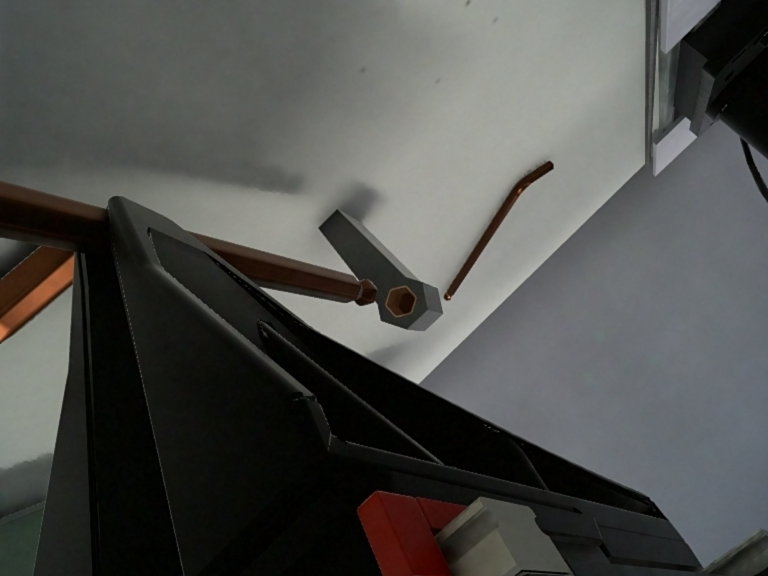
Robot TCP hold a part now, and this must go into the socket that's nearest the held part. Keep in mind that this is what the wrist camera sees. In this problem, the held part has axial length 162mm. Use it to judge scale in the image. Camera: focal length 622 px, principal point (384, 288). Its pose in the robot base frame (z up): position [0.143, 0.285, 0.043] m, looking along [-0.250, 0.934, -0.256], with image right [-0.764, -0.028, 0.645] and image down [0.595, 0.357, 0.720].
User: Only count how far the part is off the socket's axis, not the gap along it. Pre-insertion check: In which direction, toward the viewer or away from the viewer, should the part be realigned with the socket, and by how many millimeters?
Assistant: Toward the viewer, 3.4 mm
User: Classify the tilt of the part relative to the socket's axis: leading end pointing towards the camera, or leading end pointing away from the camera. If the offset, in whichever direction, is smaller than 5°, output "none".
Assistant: towards
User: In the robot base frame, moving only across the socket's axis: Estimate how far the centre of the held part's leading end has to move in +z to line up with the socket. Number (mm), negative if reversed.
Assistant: 2.7
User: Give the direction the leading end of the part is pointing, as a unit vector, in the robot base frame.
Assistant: [-0.51, 0.84, 0.18]
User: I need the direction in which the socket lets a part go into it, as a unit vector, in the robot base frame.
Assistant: [-0.40, 0.91, 0.00]
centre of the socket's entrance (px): (400, 301)
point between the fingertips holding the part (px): (163, 248)
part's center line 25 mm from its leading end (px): (325, 283)
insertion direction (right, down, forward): [0.28, 0.09, 0.96]
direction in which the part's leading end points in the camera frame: [0.48, 0.13, 0.87]
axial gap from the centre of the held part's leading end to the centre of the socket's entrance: 25.1 mm
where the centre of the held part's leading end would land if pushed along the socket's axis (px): (391, 299)
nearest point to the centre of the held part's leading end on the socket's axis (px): (380, 296)
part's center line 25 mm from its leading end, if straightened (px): (343, 287)
